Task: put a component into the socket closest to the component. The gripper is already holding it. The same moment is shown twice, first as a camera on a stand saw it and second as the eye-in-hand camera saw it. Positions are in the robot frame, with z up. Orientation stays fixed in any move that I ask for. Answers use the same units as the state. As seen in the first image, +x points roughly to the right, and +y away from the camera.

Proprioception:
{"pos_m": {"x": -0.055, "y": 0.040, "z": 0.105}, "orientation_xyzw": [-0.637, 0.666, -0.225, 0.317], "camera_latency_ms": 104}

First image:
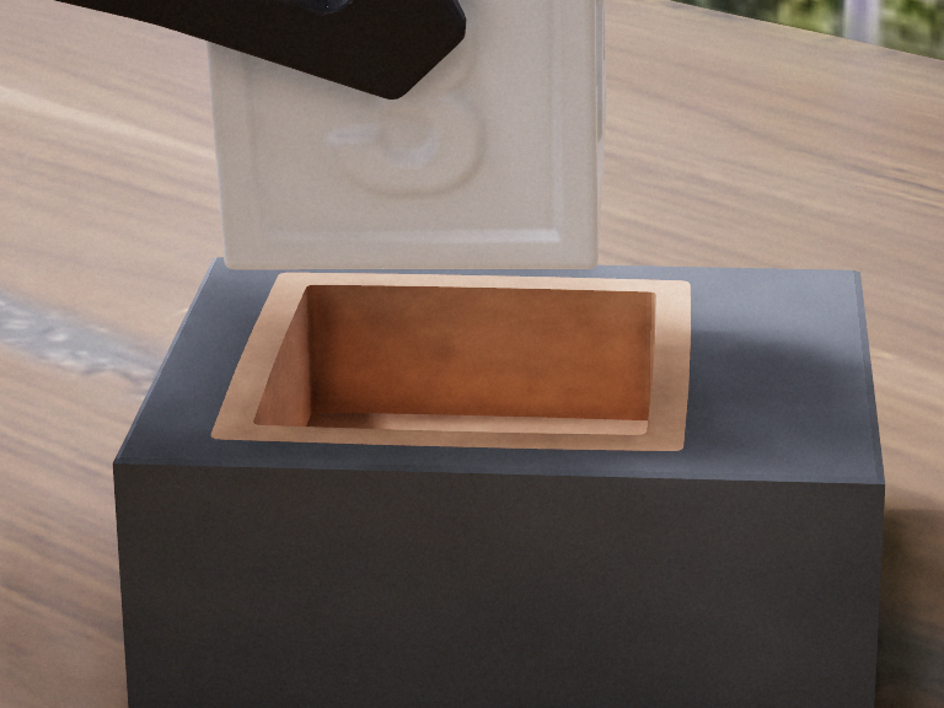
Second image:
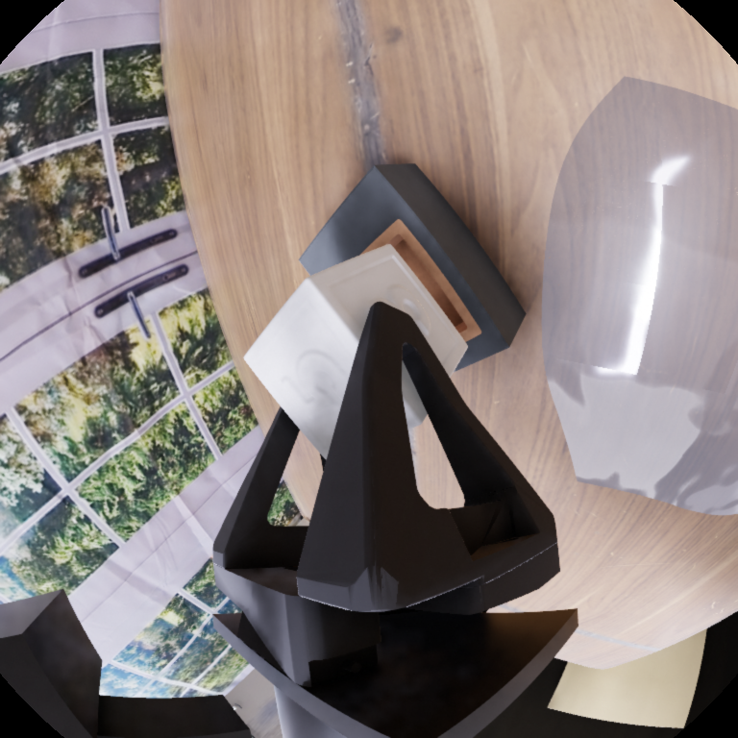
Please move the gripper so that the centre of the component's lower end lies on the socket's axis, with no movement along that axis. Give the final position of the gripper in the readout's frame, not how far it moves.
{"x": -0.051, "y": 0.056, "z": 0.105}

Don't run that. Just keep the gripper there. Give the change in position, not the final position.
{"x": 0.000, "y": 0.000, "z": 0.000}
